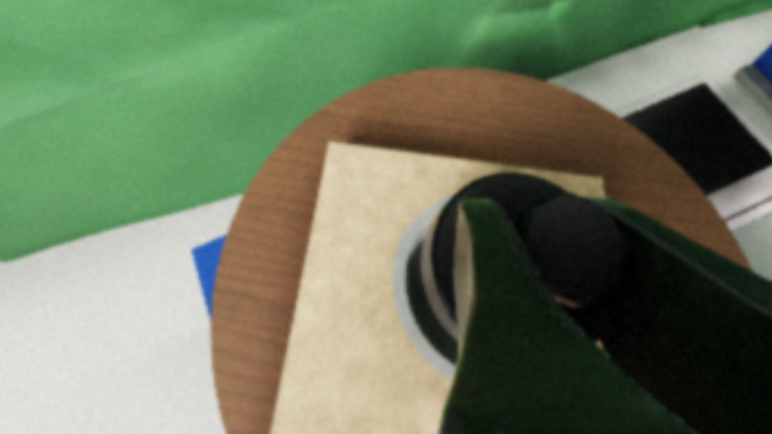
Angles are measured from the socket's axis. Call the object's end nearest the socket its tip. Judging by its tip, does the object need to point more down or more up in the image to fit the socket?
down
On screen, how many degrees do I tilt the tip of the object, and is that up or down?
7°, down
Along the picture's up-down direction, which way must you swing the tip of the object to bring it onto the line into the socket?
Downward
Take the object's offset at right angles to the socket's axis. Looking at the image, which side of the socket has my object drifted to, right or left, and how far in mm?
Right, 2.7 mm
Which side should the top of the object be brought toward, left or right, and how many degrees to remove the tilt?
Left, 6°
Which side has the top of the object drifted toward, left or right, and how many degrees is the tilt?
Right, 6°
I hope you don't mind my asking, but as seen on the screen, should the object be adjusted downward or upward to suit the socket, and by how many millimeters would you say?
Downward, 2.0 mm
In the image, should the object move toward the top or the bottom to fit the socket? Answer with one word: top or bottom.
bottom
